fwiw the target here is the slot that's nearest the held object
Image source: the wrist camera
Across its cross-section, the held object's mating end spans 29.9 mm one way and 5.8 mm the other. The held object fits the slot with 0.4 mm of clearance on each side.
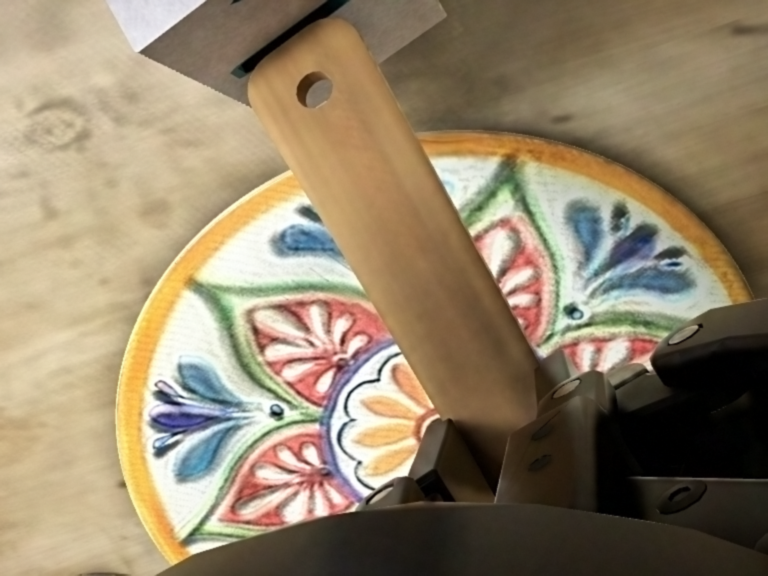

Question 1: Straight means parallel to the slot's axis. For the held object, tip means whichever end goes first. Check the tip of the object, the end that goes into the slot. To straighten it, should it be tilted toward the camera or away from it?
Toward the camera

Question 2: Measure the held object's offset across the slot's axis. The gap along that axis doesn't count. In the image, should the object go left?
No

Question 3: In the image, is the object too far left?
Yes

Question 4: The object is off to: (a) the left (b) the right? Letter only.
a
